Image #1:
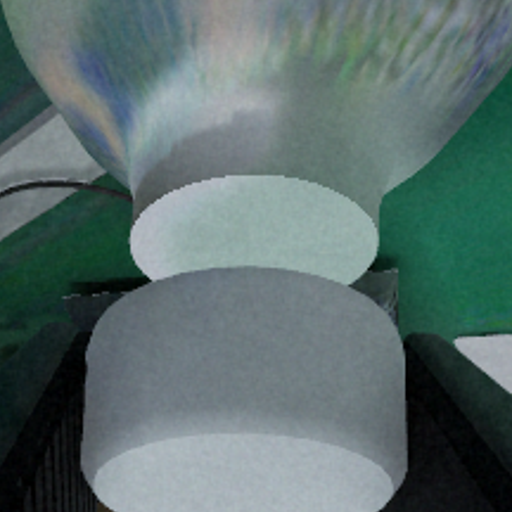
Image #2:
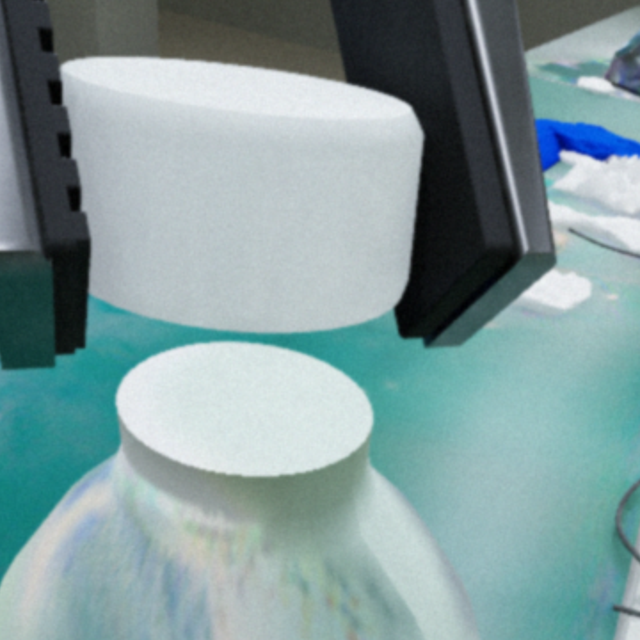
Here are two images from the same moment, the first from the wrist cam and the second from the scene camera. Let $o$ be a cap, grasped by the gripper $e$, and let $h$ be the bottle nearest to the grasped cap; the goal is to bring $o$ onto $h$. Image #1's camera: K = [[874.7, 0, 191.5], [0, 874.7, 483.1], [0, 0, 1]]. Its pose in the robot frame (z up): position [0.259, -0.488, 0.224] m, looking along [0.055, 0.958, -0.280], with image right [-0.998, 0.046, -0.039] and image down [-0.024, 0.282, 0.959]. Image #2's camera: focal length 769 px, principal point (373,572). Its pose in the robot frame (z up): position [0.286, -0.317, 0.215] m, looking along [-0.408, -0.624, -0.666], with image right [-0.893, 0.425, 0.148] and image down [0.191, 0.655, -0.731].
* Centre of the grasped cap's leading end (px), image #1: (243,356)
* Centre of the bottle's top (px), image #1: (252,250)
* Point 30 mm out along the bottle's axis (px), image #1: (247,486)
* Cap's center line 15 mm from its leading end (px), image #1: (241,477)
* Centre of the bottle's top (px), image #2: (248,401)
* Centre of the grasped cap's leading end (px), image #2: (240,270)
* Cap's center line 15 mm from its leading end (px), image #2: (243,109)
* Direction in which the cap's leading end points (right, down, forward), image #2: [-0.12, 0.78, 0.61]
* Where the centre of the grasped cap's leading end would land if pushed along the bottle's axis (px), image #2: (236,393)
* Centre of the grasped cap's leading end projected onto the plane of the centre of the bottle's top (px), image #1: (246,241)

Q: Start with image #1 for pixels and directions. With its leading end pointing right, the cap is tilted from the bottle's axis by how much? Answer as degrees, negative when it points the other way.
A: 0

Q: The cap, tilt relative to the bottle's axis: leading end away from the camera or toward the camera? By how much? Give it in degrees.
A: Away, 5°

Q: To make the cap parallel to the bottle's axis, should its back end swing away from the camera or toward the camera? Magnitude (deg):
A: Away, 5°

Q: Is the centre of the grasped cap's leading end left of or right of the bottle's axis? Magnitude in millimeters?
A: Left, 0.8 mm

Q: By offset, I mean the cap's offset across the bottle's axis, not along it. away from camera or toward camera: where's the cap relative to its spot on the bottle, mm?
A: toward camera, 2.0 mm

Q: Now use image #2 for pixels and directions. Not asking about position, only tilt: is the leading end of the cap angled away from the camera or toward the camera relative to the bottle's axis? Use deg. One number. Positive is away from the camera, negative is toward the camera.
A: -5

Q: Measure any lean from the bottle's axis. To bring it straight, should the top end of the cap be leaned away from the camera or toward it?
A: Lean it 5 degrees toward the camera.
